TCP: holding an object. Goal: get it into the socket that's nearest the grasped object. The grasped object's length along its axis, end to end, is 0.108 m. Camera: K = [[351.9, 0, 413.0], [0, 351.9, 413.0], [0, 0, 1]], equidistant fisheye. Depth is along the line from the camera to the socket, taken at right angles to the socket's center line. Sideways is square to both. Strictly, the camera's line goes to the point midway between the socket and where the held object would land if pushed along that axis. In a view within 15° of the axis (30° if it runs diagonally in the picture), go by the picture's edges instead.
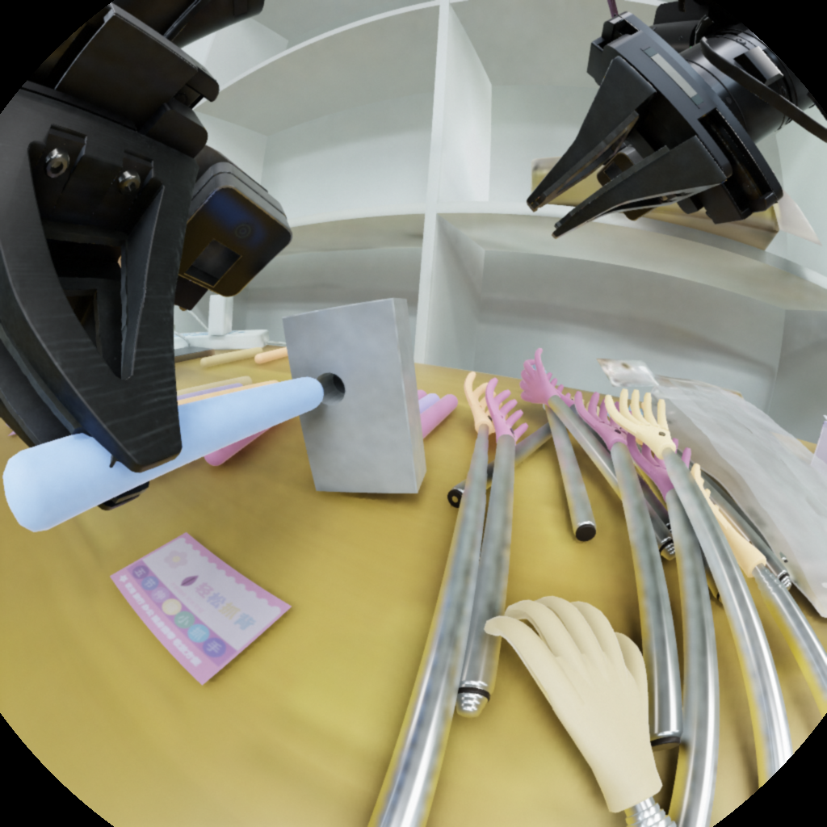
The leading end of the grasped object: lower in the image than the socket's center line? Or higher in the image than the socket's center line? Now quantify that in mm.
2.3 mm higher
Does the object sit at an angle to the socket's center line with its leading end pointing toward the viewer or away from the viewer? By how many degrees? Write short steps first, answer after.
Leading end at (310, 392)
50 mm back along its center line: (224, 419)
If it were straight, that would be at (224, 439)
The difference has a component of 8.7 px toward the viewer
At about 2.55 px/mm, that's 8.7 / 2.55 = 3.4 mm
Its tail end leans asin(3.4 / 50) = 4° that way, so its leading end points away from the viewer
Answer: 4 degrees away
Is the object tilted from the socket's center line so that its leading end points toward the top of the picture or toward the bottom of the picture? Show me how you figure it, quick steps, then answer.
Leading end at (310, 392)
50 mm back along its center line: (224, 419)
If it were straight, that would be at (224, 439)
The difference has a component of 16.7 px toward the top of the picture
At about 3.85 px/mm, that's 16.7 / 3.85 = 4.3 mm
Its tail end leans asin(4.3 / 50) = 5° that way, so its leading end points toward the bottom of the picture
Answer: Down
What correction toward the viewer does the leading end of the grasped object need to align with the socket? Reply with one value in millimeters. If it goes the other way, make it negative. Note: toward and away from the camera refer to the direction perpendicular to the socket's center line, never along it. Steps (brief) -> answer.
Leading end at (310, 392), socket at (329, 389)
Gap along the axis ≈ 7.7 mm
Pushed straight in, it lands at (319, 387)
Its miss has a component of 7.7 px away from the viewer
Scale that way ≈ 2.19 px/mm
Offset = 7.7 / 2.19 = 3.5 mm
Answer: 3.5
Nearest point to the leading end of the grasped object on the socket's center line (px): (320, 394)
